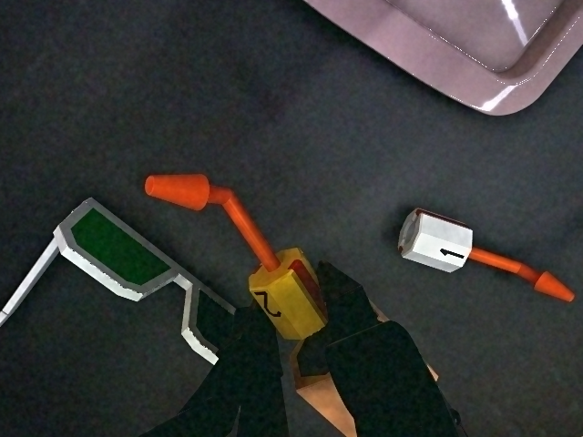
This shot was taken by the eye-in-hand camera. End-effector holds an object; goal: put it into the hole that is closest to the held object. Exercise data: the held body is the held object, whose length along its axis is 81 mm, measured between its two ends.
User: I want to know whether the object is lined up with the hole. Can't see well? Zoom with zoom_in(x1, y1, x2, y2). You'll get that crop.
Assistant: zoom_in(90, 127, 400, 437)
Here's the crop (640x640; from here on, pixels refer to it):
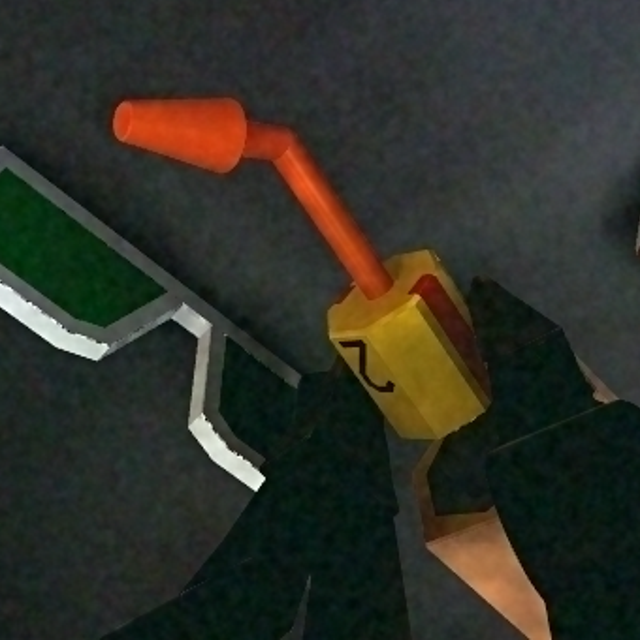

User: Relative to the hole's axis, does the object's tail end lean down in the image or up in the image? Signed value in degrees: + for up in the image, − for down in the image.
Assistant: +10

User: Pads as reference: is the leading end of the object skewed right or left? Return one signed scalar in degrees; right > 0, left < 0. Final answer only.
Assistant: 0

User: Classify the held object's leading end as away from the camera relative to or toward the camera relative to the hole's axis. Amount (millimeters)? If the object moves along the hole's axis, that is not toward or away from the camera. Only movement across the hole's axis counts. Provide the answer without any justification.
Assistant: 2 mm toward

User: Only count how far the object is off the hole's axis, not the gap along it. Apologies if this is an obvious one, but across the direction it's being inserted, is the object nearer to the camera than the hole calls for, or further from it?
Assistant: nearer

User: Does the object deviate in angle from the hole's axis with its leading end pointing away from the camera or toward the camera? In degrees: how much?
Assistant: 7° away

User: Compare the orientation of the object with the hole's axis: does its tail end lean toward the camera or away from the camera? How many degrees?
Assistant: 7° toward

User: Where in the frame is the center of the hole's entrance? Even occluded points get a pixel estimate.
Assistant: [496, 434]

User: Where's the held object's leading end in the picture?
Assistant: [452, 394]

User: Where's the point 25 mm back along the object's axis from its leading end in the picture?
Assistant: [386, 297]

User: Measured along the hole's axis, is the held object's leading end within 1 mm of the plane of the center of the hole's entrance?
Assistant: No

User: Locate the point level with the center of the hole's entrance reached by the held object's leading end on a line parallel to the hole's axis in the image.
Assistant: [498, 439]

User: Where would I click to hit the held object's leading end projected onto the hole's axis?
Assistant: [450, 390]

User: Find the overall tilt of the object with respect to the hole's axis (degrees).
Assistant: 13
